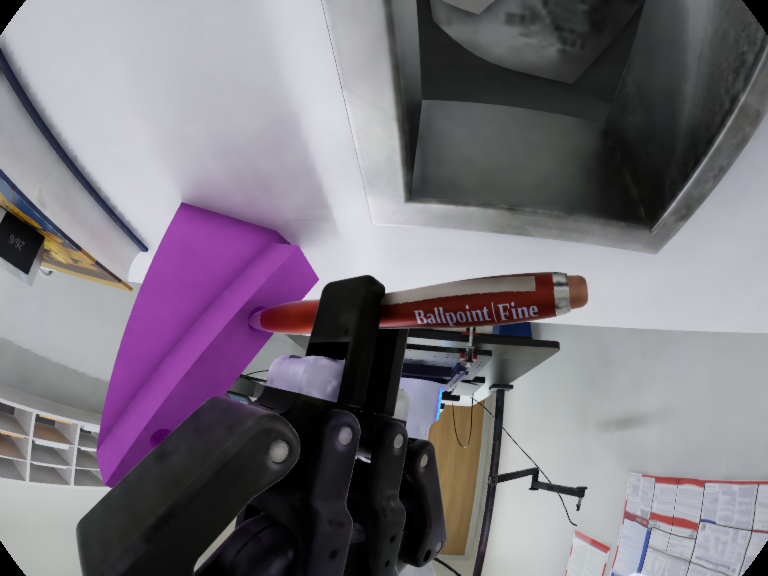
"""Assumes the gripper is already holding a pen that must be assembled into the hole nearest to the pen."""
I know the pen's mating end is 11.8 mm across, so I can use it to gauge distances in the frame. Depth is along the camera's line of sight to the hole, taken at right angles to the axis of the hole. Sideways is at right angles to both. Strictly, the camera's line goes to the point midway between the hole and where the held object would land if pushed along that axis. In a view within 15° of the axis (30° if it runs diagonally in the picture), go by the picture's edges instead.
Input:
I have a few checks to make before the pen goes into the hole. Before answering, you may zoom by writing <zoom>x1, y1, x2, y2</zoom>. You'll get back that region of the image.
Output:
<zoom>200, 280, 320, 400</zoom>
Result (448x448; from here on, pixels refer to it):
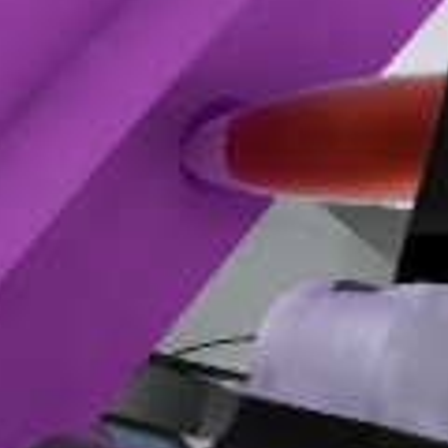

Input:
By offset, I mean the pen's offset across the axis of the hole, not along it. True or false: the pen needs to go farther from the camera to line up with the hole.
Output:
True

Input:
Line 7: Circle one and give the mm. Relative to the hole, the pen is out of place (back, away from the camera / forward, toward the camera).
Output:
Forward, toward the camera, 5.7 mm
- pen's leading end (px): x=190, y=153
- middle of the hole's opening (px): x=224, y=149
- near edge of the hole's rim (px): x=183, y=130
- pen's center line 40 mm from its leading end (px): x=395, y=141
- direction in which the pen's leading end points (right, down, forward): [-0.82, 0.11, 0.56]
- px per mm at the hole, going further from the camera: 6.2
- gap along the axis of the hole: 1.7 mm
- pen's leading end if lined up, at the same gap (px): x=230, y=152
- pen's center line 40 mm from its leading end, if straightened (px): x=384, y=242
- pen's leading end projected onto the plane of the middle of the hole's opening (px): x=184, y=150
